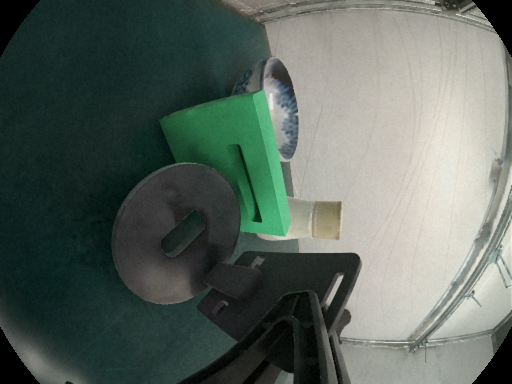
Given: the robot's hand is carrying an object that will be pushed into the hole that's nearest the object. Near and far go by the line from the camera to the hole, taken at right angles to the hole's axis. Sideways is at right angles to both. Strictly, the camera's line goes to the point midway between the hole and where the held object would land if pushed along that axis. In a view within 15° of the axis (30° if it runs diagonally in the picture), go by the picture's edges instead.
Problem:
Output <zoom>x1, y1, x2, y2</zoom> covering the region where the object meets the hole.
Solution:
<zoom>70, 40, 350, 320</zoom>
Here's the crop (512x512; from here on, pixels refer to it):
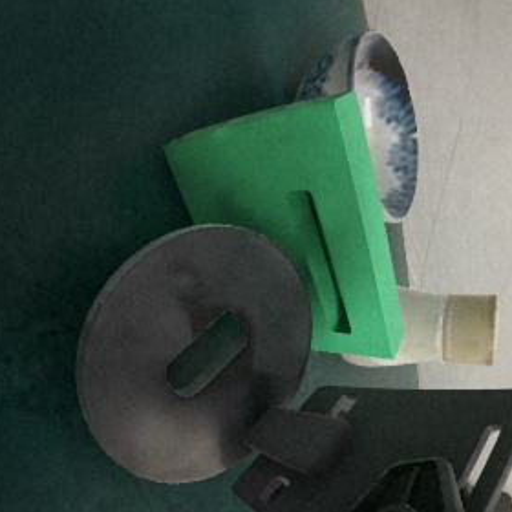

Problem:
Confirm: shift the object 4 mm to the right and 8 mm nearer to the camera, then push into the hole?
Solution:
Not yet. Tilt the object's tail end 9 degrees to the right and 11 degrees nearer to the camera, pivoting on its leading end. Then make that move, and slide it straight in.

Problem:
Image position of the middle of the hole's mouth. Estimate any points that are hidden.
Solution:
(322, 270)

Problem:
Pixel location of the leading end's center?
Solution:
(300, 282)

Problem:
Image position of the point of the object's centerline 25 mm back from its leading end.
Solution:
(253, 326)

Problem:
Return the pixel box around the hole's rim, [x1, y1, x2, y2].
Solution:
[284, 189, 353, 334]

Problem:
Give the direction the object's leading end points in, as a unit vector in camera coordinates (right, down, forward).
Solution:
[0.57, -0.58, 0.58]

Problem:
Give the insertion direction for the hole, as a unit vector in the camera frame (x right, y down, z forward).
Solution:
[0.36, -0.59, 0.72]

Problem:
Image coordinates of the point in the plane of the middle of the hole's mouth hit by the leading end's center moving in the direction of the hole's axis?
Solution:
(304, 277)
